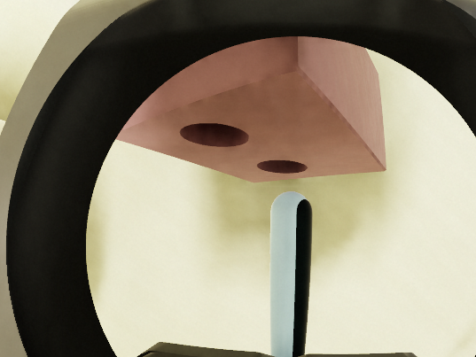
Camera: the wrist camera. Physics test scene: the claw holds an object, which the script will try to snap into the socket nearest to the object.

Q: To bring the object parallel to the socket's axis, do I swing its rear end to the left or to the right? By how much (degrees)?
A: 1° right

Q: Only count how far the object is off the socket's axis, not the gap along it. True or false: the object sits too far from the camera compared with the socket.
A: True

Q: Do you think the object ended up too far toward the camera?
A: No

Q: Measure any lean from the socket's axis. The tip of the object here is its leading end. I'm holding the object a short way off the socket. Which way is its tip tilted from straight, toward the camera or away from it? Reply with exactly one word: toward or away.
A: away

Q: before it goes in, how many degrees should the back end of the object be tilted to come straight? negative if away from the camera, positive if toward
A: -5°
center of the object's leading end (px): (291, 192)
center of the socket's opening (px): (282, 167)
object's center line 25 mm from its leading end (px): (289, 267)
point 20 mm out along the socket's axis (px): (281, 227)
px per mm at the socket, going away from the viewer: 0.8
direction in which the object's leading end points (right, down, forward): [0.04, -0.99, 0.15]
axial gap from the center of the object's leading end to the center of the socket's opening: 8 mm
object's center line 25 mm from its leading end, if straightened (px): (290, 267)
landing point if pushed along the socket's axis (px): (292, 169)
